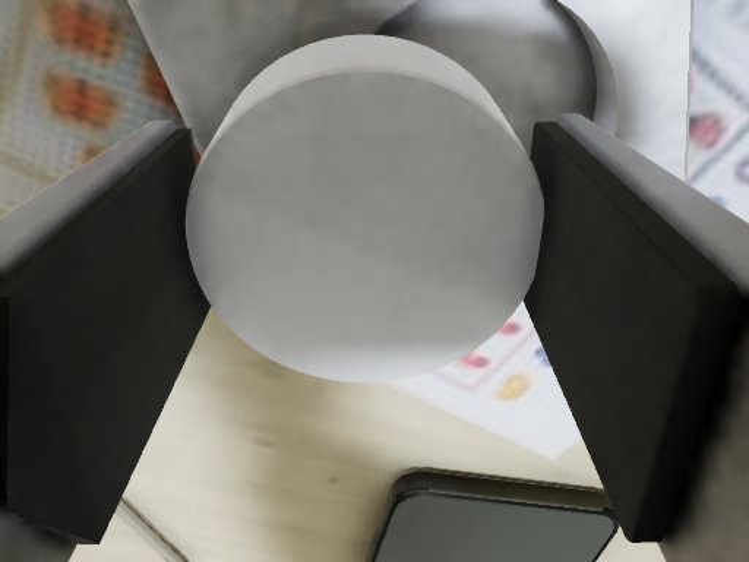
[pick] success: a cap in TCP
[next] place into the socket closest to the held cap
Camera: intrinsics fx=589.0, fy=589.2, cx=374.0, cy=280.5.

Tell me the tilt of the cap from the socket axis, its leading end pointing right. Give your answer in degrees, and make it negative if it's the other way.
0
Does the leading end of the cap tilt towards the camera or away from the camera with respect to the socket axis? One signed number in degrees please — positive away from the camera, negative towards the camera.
1
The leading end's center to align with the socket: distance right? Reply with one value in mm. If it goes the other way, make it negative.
20.9
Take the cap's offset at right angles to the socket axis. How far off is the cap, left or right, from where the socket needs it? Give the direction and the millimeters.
20.9 mm left
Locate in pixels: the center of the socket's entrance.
(472, 140)
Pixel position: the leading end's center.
(365, 195)
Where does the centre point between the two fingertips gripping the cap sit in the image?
(366, 211)
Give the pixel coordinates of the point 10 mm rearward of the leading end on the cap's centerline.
(366, 222)
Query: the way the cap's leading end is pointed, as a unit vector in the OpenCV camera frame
[-0.02, -0.55, 0.83]
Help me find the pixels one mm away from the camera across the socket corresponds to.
4.9
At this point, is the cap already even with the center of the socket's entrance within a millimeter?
No
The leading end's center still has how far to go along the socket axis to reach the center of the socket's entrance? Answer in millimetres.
15.1 mm
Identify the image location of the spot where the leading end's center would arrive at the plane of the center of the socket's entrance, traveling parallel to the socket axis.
(364, 160)
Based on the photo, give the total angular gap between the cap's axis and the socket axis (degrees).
1
